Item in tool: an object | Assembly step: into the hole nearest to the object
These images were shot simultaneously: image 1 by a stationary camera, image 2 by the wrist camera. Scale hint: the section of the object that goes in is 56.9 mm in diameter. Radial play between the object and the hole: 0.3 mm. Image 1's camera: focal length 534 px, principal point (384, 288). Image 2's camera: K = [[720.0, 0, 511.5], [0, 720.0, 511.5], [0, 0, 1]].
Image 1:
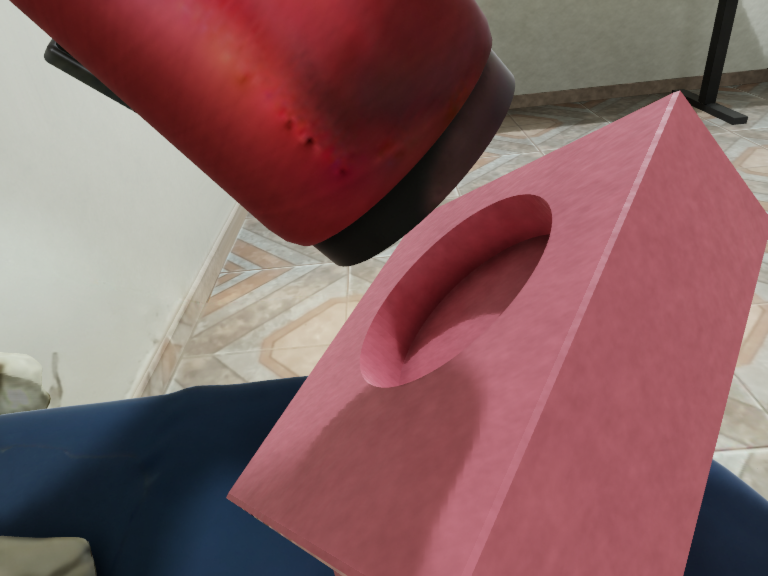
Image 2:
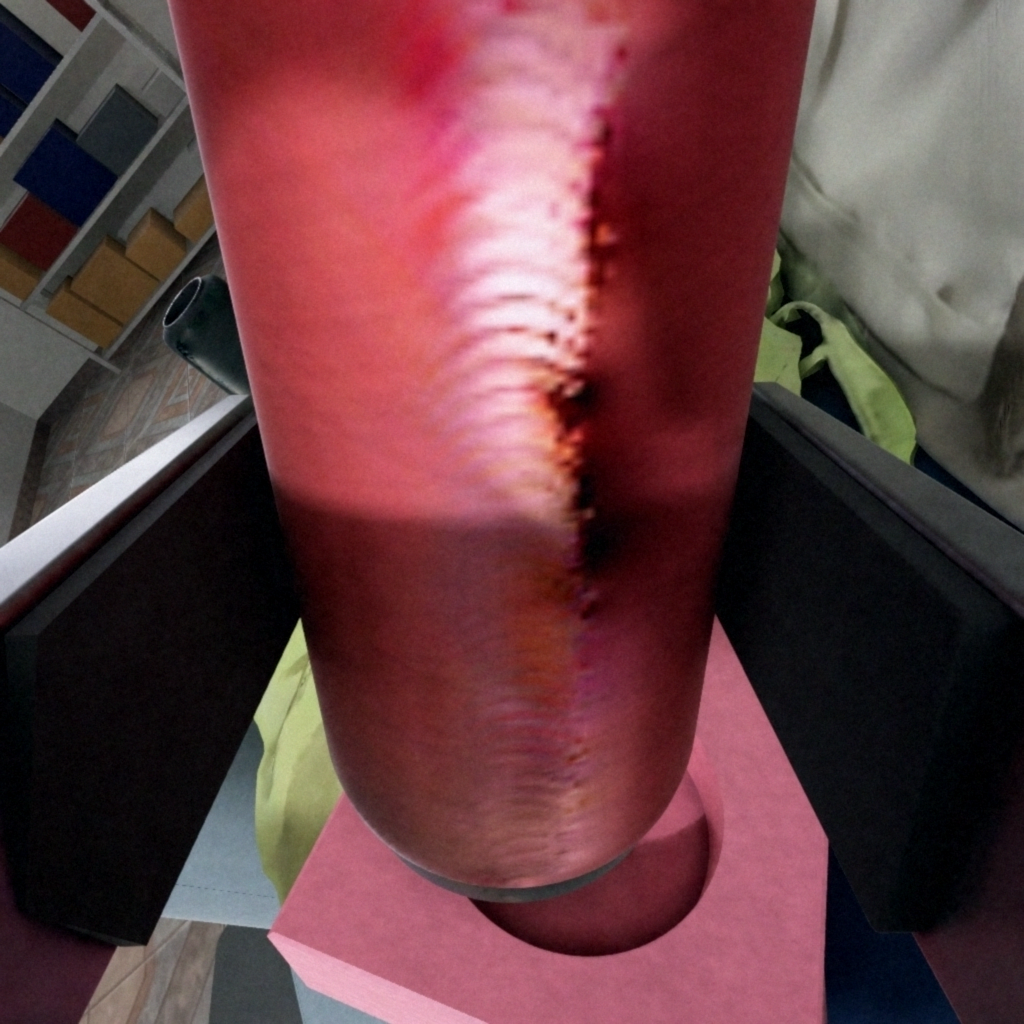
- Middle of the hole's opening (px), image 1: (446, 285)
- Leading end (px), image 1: (413, 167)
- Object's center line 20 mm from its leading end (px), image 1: (341, 97)
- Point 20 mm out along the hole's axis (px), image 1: (386, 226)
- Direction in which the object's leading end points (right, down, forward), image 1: [0.71, 0.59, 0.38]
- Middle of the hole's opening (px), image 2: (577, 791)
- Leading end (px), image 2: (511, 745)
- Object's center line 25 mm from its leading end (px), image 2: (509, 651)
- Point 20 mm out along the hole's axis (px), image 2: (586, 744)
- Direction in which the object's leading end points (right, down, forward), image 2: [0.01, 0.77, 0.64]
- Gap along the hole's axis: 26 mm
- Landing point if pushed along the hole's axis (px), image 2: (510, 807)
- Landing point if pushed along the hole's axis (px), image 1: (493, 251)

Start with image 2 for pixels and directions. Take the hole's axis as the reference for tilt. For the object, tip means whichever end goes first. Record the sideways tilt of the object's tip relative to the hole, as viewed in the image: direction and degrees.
Right, 2°

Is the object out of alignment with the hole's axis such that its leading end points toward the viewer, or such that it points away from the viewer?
Toward

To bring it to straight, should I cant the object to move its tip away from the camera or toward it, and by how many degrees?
Tip away from the camera, 5°

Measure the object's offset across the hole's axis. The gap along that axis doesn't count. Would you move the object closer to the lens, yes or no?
No

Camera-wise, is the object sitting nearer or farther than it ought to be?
nearer

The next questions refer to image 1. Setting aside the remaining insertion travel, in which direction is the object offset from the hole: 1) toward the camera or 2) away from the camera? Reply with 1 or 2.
1

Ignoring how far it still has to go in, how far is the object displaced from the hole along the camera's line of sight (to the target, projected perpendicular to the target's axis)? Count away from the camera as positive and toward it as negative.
-5 mm
